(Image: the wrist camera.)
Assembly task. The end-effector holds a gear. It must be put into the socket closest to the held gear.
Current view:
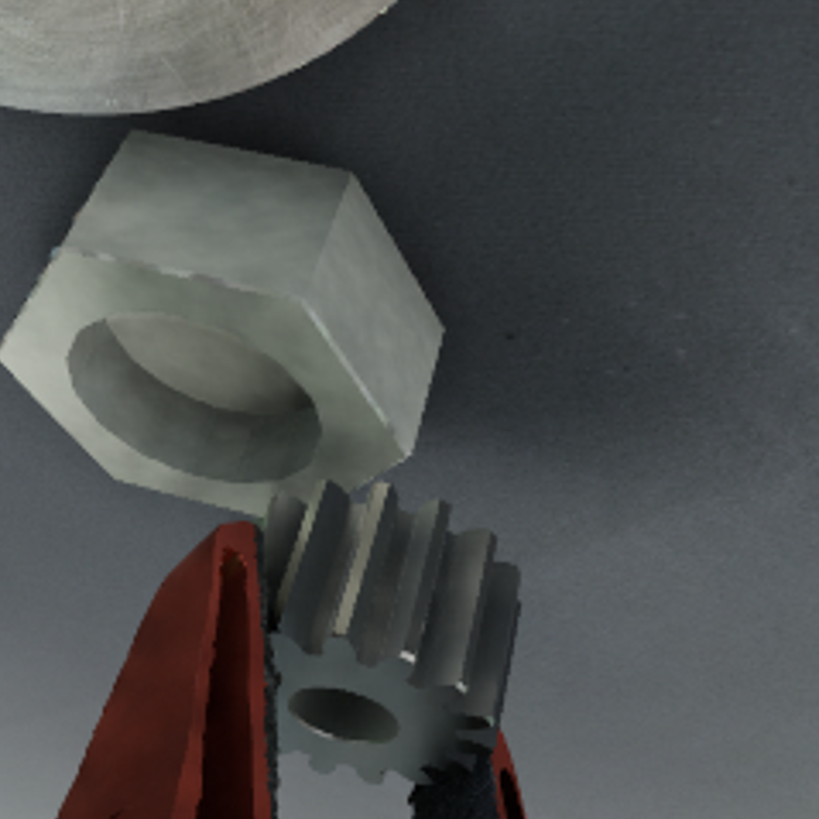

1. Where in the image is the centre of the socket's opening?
(191, 405)

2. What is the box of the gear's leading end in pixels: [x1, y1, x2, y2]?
[249, 478, 521, 648]

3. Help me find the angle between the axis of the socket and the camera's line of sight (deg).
57.6°

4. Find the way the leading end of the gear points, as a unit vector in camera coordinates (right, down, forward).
[0.23, -0.70, 0.67]

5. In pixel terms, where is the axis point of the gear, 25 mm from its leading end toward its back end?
(343, 715)

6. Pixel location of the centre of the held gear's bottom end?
(383, 571)

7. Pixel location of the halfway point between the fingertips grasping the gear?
(366, 624)

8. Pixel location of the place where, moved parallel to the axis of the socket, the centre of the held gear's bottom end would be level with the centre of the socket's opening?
(409, 472)

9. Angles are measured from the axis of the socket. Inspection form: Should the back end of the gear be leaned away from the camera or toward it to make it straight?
The back end should be leaned 7.1° away from the camera.

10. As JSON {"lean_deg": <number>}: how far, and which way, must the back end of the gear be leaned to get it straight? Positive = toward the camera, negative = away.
{"lean_deg": -7.1}

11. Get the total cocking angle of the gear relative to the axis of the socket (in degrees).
7.3°
